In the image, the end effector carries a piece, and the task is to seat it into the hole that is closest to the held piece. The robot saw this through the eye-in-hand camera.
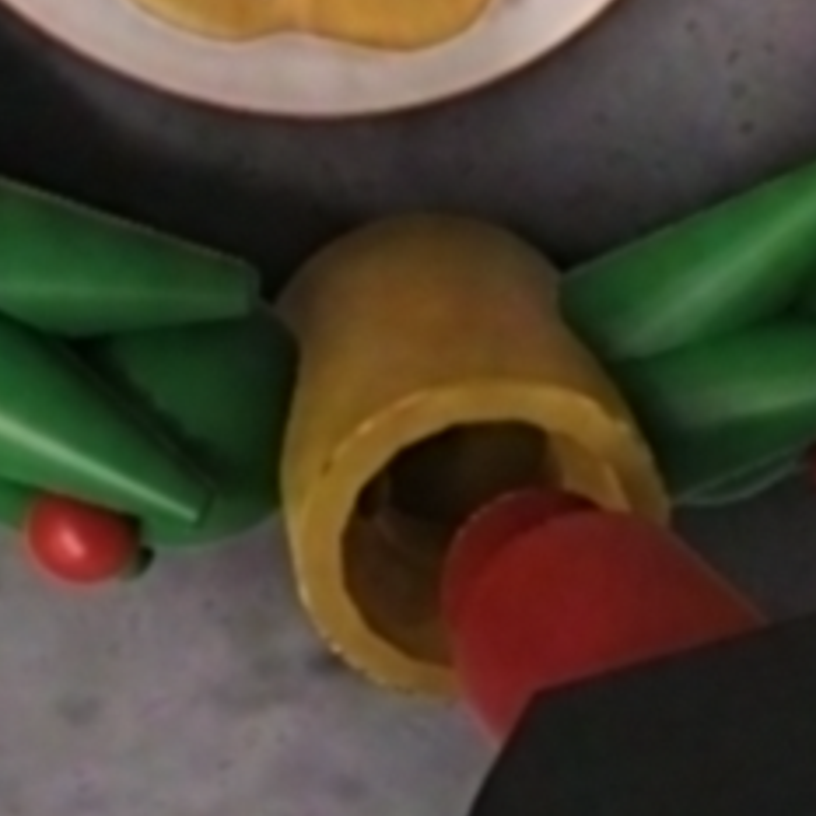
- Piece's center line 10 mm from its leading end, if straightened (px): [558, 656]
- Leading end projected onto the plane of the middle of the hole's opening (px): [517, 540]
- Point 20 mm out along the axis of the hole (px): [547, 725]
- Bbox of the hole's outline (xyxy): [340, 420, 630, 669]
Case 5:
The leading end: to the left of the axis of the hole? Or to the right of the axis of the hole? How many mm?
1.9 mm right
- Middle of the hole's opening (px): [489, 549]
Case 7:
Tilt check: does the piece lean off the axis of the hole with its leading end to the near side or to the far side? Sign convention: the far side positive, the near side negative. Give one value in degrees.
+5
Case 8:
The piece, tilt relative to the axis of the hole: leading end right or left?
Left
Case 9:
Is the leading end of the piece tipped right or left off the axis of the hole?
Left
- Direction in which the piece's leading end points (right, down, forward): [-0.47, -0.40, 0.78]
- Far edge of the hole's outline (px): [528, 661]
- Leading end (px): [528, 570]
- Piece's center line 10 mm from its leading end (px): [584, 634]
